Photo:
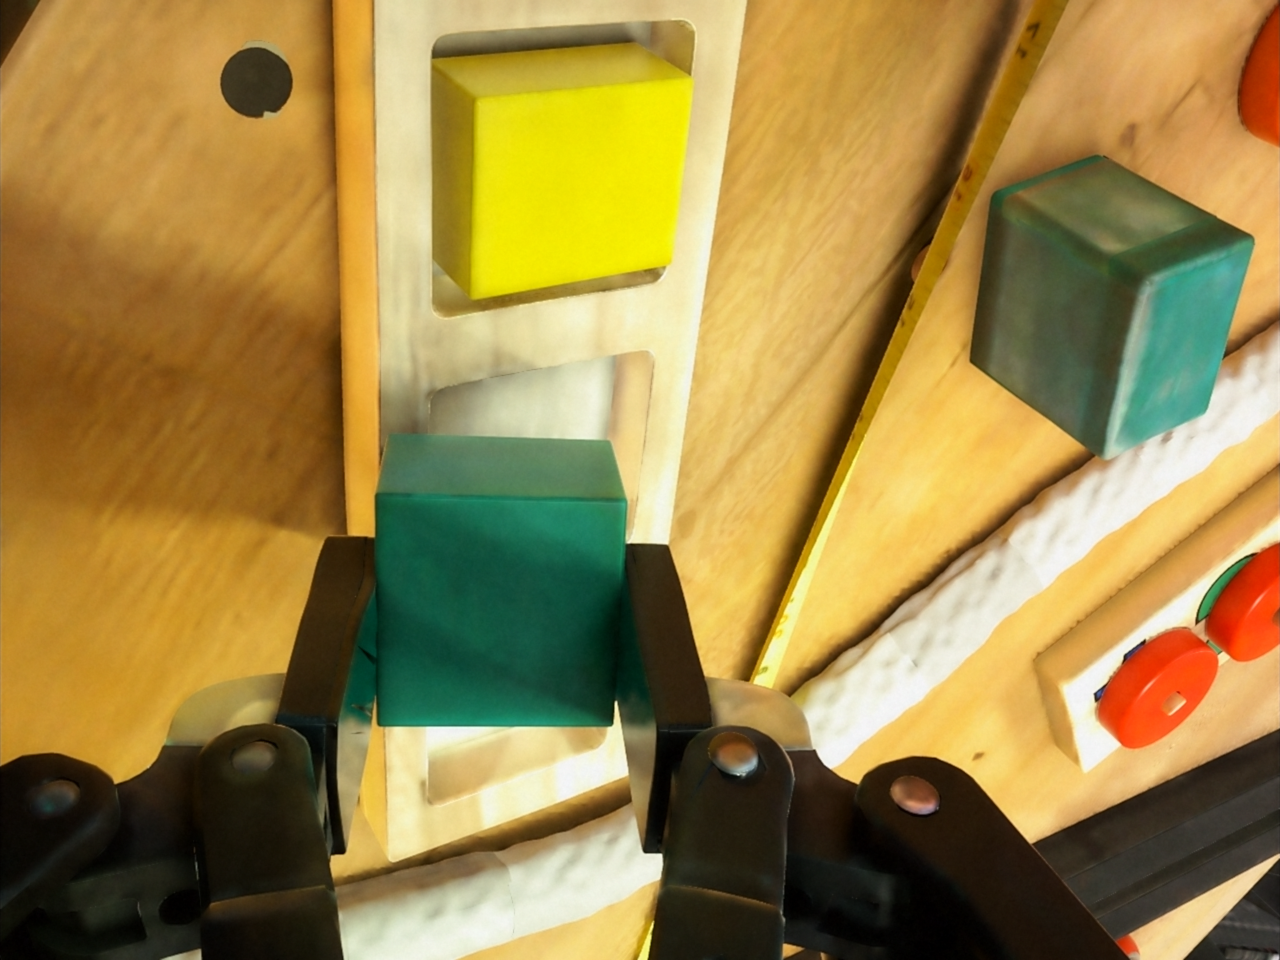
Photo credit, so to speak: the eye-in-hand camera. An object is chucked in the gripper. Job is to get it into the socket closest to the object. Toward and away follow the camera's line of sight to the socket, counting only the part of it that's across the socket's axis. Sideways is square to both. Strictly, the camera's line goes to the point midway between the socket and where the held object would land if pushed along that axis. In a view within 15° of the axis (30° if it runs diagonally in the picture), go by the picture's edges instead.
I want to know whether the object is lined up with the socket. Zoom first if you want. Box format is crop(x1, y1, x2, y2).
crop(130, 190, 820, 880)
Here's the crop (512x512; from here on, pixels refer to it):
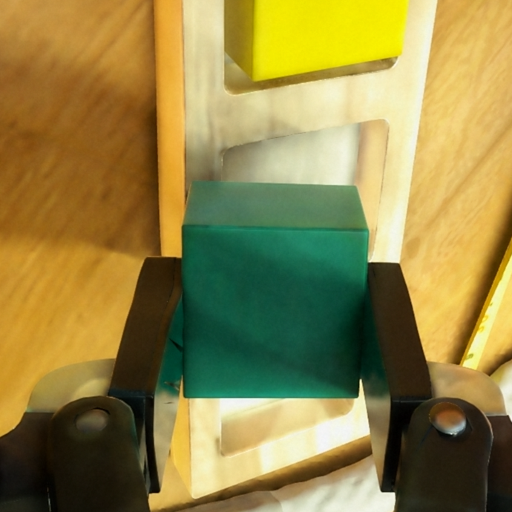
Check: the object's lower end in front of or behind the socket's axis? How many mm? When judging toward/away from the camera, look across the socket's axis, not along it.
in front, 6.7 mm
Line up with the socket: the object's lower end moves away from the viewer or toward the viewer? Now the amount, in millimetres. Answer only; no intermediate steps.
away, 6.7 mm
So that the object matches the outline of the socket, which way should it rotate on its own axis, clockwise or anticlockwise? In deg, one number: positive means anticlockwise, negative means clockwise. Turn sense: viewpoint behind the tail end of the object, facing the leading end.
+2
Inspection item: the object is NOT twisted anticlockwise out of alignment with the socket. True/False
True
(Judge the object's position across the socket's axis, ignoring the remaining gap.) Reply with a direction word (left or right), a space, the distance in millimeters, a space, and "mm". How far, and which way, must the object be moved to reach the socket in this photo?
right 11.5 mm
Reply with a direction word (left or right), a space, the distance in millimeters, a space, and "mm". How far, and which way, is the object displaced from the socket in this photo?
left 11.5 mm
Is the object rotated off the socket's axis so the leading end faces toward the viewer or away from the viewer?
away
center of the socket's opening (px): [304, 210]
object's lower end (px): [273, 262]
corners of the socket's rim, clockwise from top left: [222, 147], [391, 116], [372, 263], [219, 303]
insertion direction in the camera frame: [-0.49, -0.54, 0.68]
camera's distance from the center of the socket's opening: 20.6 cm
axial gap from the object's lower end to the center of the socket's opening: 13.3 mm
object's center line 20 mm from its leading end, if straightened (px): [318, 325]
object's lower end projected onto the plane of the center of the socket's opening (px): [246, 225]
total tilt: 28 degrees
